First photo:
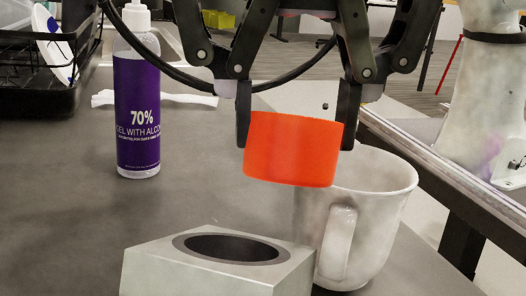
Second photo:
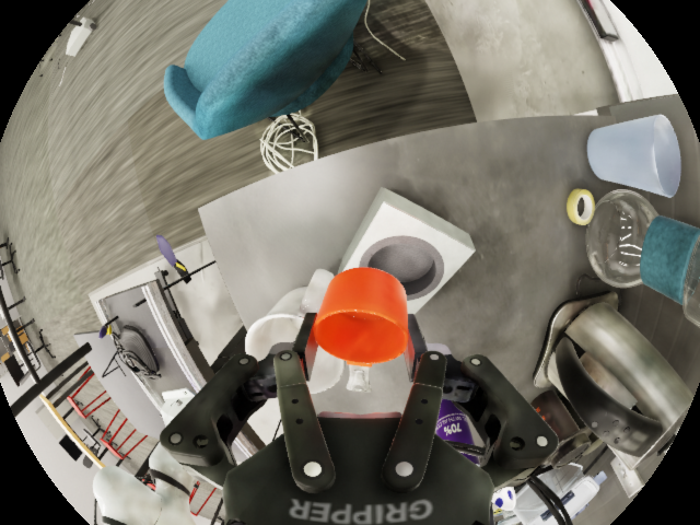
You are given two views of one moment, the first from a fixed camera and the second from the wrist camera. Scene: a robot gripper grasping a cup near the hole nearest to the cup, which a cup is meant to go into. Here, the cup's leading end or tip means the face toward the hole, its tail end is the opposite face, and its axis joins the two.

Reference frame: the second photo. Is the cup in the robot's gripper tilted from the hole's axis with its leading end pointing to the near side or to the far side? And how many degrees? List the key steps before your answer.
If it were straight, the cup would be seen about 47° from end-on
It's seen about 47° from end-on
Its tail end leans 47 - 47 = 0°
So: 0°

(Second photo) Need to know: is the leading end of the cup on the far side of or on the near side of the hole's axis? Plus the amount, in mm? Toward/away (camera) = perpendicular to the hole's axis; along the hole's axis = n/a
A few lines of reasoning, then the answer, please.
The second photo: leading end at [366, 295], hole at [401, 271]
The first photo: leading end at [286, 181], hole at [231, 246]
Let g be the gap along the axis, d the offset away from the second photo's camera, and s the offset to the right in the second photo
s ≈ -24.0 mm
In the second photo it looks 14.8 mm out along the axis: 0.66 g + 0.75 d + 0.07 s = 14.8
In the first photo it looks 39.0 mm out along the axis: 0.97 g + 0.24 d - 0.02 s = 39.0
Solving: g = 43.8 mm, d = -16.6 mm
So: Near side, 16.6 mm

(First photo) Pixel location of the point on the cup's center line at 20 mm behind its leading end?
[291, 145]

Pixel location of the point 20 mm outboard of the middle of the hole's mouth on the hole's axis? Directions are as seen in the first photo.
[236, 213]

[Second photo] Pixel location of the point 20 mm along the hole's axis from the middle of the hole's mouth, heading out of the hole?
[401, 289]

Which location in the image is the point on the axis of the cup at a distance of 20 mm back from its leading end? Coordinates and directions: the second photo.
[363, 319]

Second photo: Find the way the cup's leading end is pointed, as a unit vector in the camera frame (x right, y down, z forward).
[0.15, -0.63, 0.76]

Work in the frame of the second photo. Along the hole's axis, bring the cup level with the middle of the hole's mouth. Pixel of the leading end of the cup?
[372, 253]

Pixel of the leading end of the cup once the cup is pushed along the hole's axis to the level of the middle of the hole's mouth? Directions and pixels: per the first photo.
[276, 259]

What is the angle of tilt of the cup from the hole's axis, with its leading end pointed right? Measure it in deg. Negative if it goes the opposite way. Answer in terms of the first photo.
0
